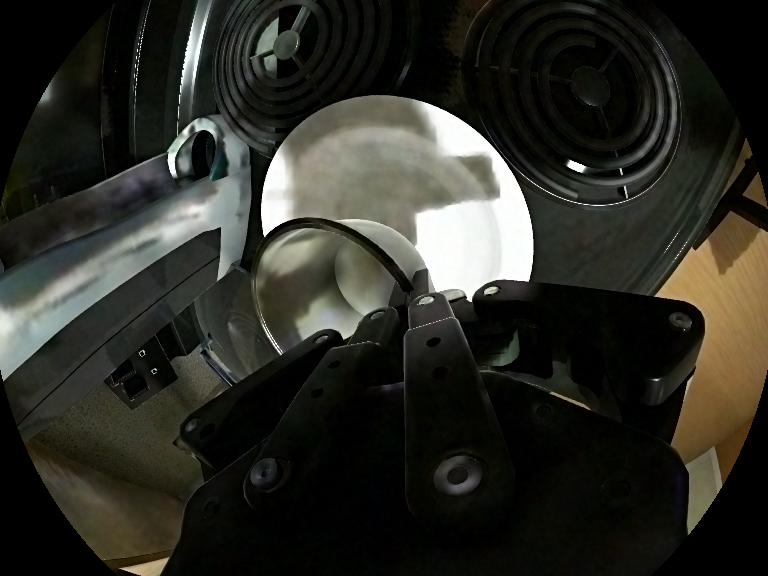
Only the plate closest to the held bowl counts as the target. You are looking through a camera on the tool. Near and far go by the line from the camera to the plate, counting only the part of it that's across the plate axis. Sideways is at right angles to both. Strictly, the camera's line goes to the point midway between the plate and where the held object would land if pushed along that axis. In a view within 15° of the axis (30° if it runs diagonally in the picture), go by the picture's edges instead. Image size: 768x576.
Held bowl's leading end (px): (376, 278)
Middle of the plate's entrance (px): (370, 253)
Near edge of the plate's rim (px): (457, 151)
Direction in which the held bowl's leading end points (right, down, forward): [0.41, -0.41, 0.82]
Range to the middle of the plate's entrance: 21.1 cm
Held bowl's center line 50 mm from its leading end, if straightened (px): (339, 327)
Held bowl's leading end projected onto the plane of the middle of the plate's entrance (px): (395, 254)
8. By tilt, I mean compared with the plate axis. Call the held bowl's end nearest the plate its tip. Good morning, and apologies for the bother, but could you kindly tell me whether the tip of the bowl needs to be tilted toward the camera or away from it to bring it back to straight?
Toward
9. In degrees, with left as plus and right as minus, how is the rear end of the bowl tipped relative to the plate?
+6°
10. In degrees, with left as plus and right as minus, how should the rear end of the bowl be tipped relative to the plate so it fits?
-6°
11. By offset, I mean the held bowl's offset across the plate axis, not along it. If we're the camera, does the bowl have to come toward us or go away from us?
away from us
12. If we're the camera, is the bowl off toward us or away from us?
toward us
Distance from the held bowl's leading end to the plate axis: 20 mm
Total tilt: 7 deg
